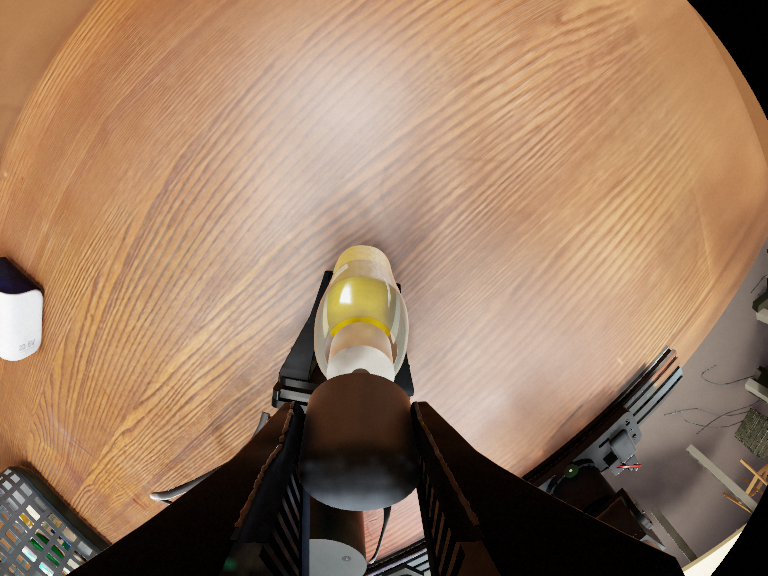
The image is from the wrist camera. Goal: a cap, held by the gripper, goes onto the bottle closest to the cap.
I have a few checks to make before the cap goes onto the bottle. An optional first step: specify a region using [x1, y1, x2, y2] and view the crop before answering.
[190, 300, 450, 560]
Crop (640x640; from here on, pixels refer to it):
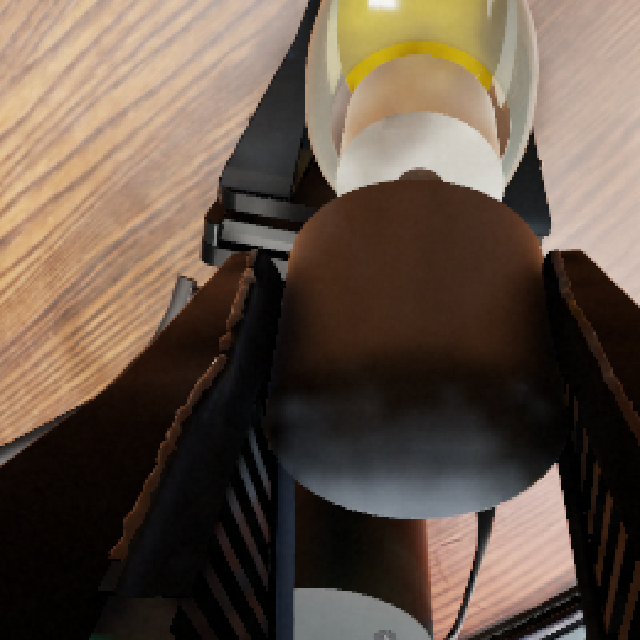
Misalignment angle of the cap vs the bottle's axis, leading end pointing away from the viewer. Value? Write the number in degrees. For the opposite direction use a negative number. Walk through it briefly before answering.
Leading end at (416, 280)
20 mm back along its center line: (416, 404)
If it were straight, that would be at (416, 385)
The difference has a component of 20.0 px away from the viewer
At about 6.75 px/mm, that's 20.0 / 6.75 = 3.0 mm
Its back end leans asin(3.0 / 20) = 9° that way, so its leading end points toward the viewer
=> -9
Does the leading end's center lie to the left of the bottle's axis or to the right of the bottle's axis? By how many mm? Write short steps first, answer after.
Leading end at (416, 280), bottle at (419, 190)
Gap along the axis ≈ 28.0 mm
Pushed straight on, it lands at (418, 178)
Its miss has a component of 1.7 px to the left
Scale that way ≈ 6.49 px/mm
Offset = 1.7 / 6.49 = 0.3 mm
=> left, 0.3 mm
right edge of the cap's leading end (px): (545, 280)
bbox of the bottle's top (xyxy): [336, 114, 503, 260]
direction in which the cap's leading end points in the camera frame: [-0.05, -0.38, 0.92]
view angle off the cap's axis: 43 degrees
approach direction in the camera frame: [-0.06, -0.24, 0.97]
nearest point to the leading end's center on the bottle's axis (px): (418, 294)
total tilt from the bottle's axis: 9 degrees
